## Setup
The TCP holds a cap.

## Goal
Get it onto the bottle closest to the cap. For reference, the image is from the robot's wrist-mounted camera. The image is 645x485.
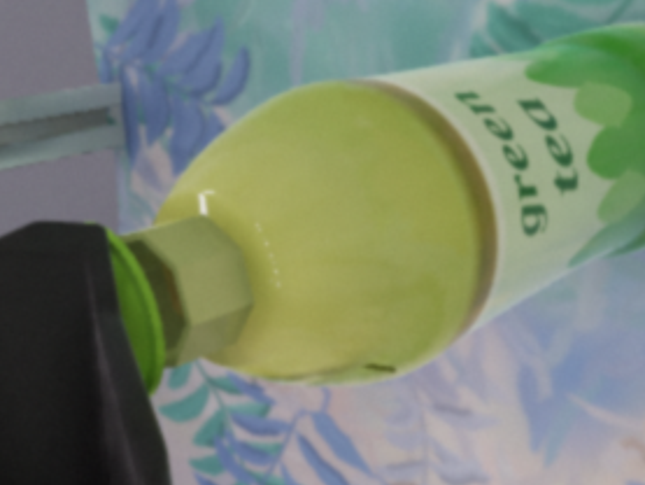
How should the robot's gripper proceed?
Tilt the cap's tail end 5 degrees to the near side, pivoting on its leading end. Then slide it straight on.
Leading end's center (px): (108, 312)
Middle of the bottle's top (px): (141, 301)
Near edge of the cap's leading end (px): (155, 297)
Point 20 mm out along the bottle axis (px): (50, 332)
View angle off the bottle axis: 54 degrees
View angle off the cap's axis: 62 degrees
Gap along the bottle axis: 8 mm
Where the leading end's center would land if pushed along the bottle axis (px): (141, 301)
